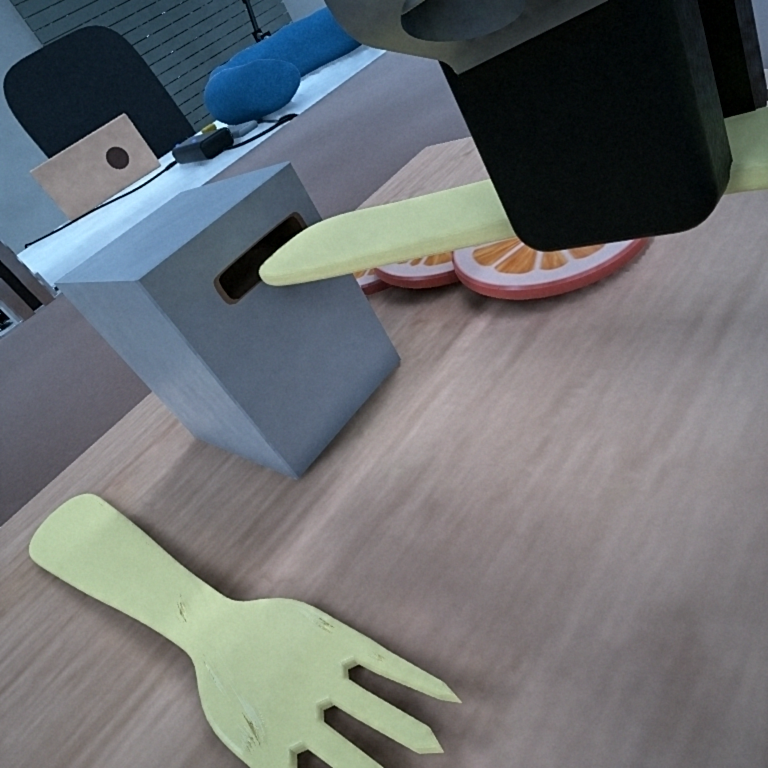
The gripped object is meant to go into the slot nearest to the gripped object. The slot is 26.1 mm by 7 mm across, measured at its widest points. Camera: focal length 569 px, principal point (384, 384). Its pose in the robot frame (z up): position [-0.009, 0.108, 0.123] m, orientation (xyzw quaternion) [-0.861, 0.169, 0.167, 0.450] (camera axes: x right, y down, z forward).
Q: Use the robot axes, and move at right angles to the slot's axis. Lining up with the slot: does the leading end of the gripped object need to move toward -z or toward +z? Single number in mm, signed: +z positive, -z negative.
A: 0.0

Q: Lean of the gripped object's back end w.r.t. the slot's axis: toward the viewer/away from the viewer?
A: Toward

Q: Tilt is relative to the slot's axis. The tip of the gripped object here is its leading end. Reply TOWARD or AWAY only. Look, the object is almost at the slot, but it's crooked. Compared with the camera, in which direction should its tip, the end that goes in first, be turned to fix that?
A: TOWARD

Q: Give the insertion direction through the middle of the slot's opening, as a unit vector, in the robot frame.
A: [-0.65, 0.76, 0.00]

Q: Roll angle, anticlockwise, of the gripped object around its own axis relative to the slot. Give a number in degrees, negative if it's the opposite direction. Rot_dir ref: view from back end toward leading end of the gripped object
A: -1

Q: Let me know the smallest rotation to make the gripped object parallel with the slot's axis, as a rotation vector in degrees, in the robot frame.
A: [4, 3, -1]

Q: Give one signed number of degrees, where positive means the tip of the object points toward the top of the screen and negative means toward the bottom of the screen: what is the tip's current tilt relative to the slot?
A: -5
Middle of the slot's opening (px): (264, 256)
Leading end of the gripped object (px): (280, 255)
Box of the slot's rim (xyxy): [215, 212, 308, 303]
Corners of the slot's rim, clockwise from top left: (215, 278), (293, 212), (308, 237), (233, 303)
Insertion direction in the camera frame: [-0.69, -0.12, 0.72]
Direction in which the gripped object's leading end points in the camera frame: [-0.66, -0.04, 0.75]
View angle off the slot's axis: 32 degrees
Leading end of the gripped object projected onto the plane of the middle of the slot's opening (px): (264, 256)
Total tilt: 5 degrees
